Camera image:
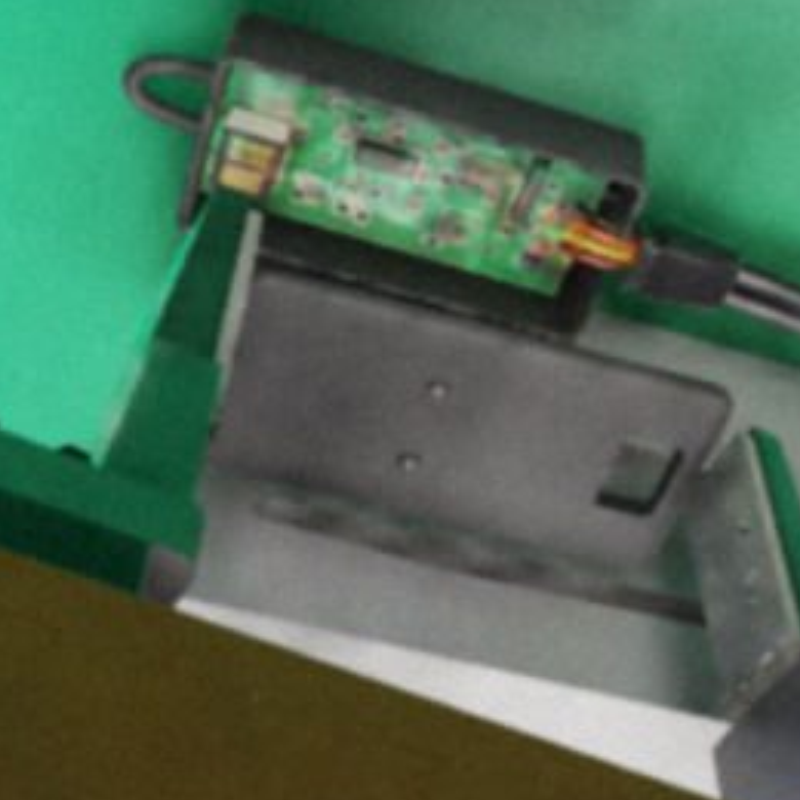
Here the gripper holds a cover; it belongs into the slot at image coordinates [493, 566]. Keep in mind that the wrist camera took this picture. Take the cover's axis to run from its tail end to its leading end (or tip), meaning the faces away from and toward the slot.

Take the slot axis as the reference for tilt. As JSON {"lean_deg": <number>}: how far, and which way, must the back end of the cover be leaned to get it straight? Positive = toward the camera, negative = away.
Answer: {"lean_deg": 3}
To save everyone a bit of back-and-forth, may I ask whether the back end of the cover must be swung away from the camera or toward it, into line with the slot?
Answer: Toward
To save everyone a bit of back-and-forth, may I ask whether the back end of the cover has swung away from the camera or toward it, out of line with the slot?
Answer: Away
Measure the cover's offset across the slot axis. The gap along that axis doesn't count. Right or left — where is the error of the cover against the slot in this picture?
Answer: Left
